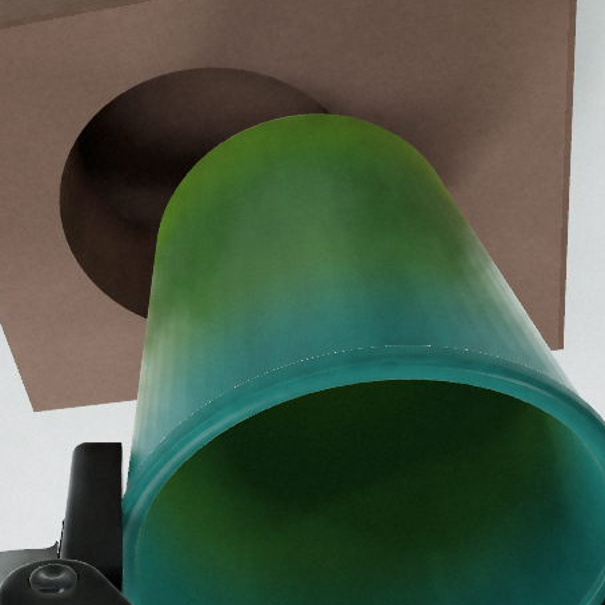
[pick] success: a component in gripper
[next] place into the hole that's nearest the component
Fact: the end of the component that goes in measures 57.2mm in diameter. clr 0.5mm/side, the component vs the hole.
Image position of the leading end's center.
(301, 243)
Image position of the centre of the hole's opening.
(211, 211)
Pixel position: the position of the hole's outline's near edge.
(205, 67)
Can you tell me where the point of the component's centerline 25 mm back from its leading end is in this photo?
(319, 326)
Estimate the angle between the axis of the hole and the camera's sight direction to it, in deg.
33°
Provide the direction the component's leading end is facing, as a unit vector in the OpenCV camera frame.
[-0.01, -0.65, 0.76]
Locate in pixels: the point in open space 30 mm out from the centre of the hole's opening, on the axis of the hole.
(208, 308)
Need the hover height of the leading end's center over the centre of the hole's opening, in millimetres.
12 mm
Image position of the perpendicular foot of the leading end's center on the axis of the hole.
(210, 249)
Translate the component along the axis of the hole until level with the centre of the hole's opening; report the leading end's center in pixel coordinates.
(298, 205)
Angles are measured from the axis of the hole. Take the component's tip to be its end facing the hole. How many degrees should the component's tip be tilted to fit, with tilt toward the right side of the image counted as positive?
5°
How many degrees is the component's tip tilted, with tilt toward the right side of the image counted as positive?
-5°
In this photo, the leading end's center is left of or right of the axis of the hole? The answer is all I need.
right
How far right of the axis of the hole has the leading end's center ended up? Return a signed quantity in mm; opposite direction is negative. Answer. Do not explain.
16
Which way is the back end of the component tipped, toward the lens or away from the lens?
Toward the lens
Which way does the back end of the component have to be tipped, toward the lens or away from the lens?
Away from the lens
